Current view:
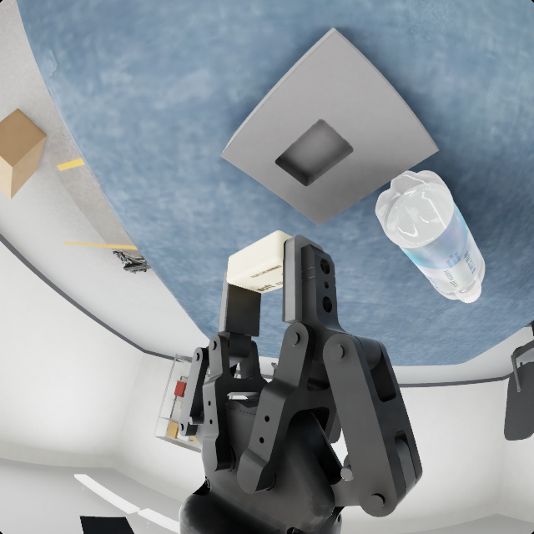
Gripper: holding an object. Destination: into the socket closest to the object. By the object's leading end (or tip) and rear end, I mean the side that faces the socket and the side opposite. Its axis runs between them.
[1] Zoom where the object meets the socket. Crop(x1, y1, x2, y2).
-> crop(180, 90, 410, 320)
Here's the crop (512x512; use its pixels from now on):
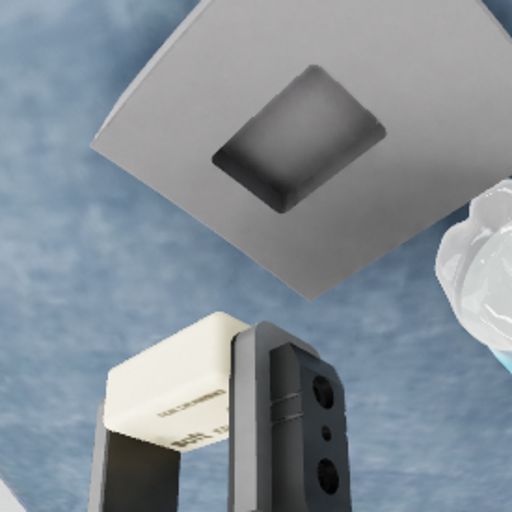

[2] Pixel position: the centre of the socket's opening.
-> (297, 144)

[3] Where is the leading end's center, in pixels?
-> (200, 359)

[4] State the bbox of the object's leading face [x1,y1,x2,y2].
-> [106, 305, 302, 398]

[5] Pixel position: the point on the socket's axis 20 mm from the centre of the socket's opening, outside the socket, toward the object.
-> (293, 186)

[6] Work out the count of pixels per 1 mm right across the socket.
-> 3.8

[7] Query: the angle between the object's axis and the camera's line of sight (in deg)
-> 63 degrees

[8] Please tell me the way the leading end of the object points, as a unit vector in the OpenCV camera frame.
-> [0.04, -0.91, 0.40]

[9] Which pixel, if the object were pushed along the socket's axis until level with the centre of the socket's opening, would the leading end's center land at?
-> (231, 215)

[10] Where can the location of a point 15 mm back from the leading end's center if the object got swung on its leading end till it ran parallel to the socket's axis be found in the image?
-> (188, 412)

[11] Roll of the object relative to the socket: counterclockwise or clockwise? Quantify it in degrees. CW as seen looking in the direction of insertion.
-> Clockwise, 5 degrees

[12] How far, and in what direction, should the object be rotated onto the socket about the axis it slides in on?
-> 5 degrees counterclockwise

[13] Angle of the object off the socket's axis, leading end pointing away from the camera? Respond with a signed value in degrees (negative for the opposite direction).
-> -10

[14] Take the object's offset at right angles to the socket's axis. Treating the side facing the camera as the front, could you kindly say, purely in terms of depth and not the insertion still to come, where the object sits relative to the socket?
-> Behind it

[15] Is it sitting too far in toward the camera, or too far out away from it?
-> Too far out away from it

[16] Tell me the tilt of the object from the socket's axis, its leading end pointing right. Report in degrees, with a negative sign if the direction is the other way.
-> -8

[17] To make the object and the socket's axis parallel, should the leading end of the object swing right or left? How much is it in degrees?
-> Right, 8 degrees
